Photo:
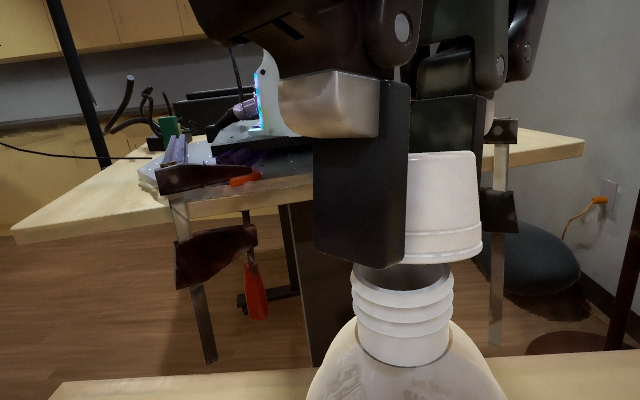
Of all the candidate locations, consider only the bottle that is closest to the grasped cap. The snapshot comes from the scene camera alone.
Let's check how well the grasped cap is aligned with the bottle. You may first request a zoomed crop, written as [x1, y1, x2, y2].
[290, 140, 510, 360]
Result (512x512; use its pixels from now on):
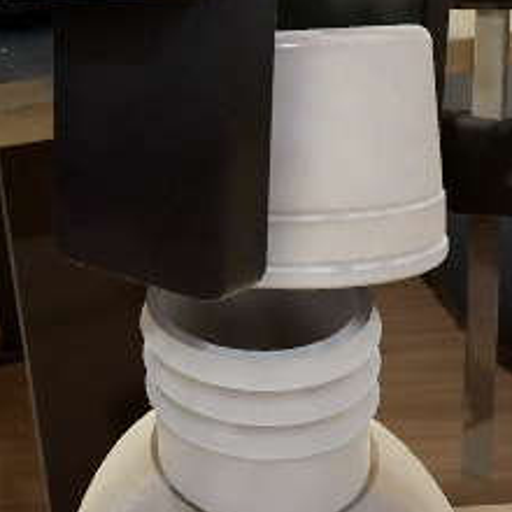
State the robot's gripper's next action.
Tilt the grasped cap's top 14° toward the viewer, pivoting on its leading end. Move the grasped cap 0.0033 m to the left. Then push it straight on.
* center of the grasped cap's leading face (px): (285, 246)
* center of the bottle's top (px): (256, 294)
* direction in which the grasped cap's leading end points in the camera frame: [0.05, 0.99, 0.11]
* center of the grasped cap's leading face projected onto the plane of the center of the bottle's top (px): (286, 295)
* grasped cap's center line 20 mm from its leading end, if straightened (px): (282, 72)
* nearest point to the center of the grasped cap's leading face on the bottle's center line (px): (254, 246)
